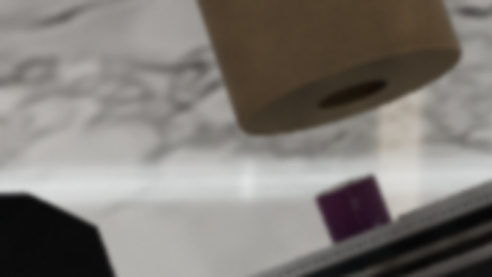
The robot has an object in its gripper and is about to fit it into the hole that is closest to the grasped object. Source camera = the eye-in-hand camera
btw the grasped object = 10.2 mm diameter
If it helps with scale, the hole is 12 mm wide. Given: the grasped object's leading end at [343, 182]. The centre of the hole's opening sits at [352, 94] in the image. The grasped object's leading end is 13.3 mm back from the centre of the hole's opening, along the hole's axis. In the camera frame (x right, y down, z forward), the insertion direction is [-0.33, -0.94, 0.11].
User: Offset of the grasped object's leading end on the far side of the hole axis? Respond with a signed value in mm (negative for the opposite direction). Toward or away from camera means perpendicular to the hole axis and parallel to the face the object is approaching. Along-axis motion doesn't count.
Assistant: -1.8

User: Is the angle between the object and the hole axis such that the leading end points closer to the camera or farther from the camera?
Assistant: Closer

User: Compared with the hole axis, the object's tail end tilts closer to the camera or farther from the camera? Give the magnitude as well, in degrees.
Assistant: 11.2 deg farther

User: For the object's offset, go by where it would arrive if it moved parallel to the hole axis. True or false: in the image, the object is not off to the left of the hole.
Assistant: False

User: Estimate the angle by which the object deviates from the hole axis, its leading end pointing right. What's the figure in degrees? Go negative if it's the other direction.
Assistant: -2.5

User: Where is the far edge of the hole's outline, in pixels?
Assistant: [354, 101]

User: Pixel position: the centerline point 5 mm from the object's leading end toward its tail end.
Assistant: [354, 211]

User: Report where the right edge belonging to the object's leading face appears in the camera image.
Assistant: [373, 170]

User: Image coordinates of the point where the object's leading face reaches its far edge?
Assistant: [342, 180]

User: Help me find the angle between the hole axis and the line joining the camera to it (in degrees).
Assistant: 78.2

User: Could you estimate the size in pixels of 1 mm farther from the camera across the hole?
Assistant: 1.3

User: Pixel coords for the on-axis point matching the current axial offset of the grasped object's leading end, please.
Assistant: [379, 171]

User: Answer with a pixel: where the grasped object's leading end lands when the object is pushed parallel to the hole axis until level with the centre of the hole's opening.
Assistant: [316, 104]
